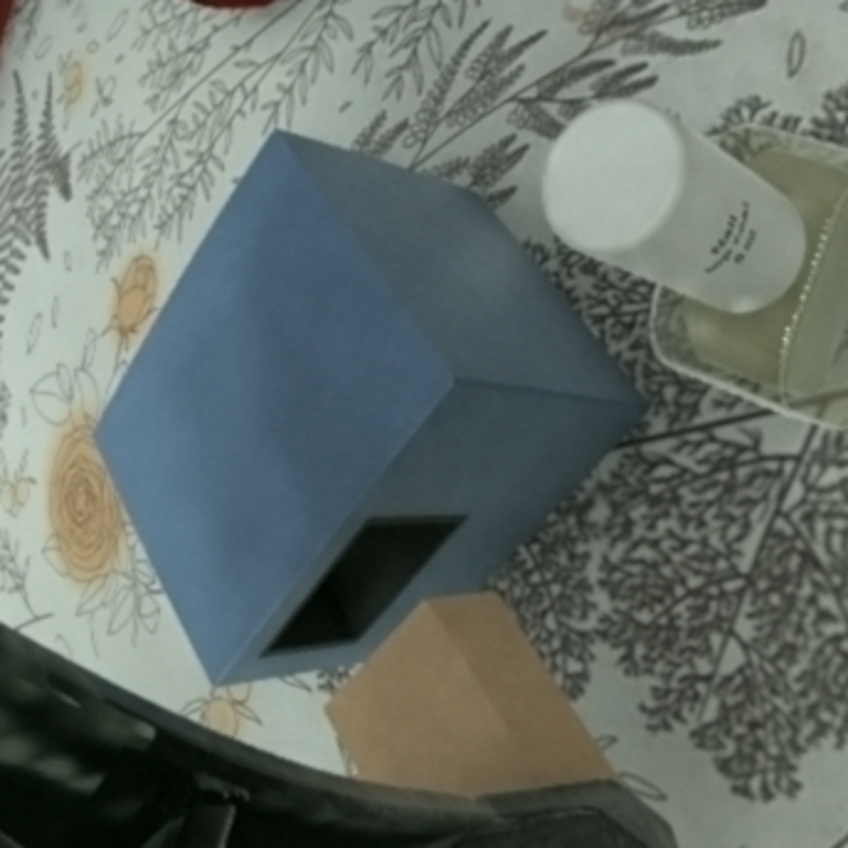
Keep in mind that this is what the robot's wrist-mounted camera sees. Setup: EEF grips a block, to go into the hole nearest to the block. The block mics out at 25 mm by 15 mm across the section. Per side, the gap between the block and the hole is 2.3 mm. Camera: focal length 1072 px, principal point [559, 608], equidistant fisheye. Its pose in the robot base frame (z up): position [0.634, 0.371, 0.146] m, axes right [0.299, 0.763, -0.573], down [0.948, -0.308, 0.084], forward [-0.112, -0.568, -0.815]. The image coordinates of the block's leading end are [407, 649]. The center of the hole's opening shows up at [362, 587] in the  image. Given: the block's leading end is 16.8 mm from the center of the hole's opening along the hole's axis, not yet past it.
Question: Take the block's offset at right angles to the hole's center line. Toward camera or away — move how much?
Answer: 12.4 mm away from the camera.
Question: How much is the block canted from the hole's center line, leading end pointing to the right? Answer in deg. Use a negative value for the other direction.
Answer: 0
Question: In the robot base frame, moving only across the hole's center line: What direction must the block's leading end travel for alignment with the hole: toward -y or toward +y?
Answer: -y
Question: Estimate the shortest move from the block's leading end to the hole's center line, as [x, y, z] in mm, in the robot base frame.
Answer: [2.9, -8.2, -8.9]
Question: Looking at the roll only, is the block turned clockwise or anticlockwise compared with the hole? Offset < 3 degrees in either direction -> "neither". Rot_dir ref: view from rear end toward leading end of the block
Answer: neither
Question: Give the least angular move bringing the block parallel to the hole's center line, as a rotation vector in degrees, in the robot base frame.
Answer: [0, 0, 1]
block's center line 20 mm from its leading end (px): [484, 774]
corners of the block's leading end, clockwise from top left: [424, 596], [497, 589], [393, 693], [320, 708]
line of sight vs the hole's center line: 66 degrees
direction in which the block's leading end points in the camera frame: [-0.53, -0.80, 0.29]
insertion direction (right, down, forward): [-0.54, -0.79, 0.30]
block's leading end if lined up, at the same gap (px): [417, 677]
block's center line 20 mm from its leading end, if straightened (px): [484, 773]
